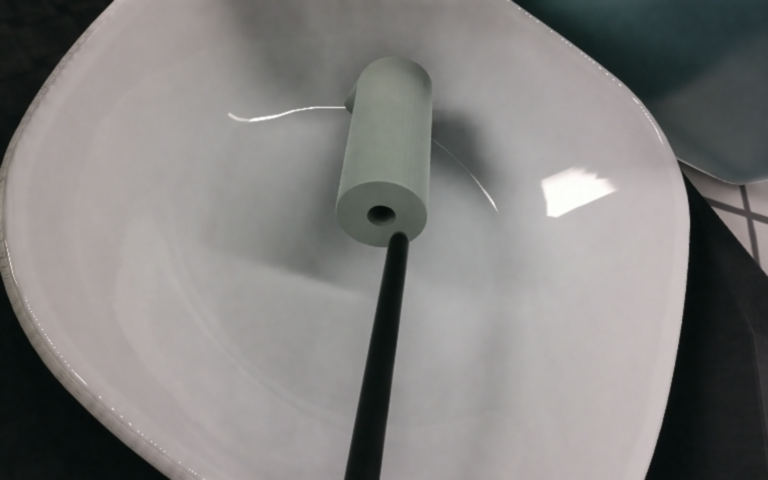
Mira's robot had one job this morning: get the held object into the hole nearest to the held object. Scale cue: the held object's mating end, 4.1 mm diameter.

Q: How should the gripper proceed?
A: Swing the held object's tail end 3° to the right, pivoting on its leading end. Move the held object 4 mm to the left and 2 mm nearer to the camera. Then push it straight in.

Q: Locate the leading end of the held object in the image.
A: (400, 235)

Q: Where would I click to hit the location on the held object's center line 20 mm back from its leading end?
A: (386, 322)

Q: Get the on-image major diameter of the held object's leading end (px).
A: 20

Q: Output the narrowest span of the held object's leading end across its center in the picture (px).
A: 14

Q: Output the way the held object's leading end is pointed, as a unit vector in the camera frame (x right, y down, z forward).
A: [0.13, -0.69, 0.71]

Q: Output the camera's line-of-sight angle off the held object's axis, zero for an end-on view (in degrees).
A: 44

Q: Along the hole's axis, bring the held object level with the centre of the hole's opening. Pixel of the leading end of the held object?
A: (401, 224)

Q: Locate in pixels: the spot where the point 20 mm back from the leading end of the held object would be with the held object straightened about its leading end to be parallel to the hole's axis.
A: (393, 325)
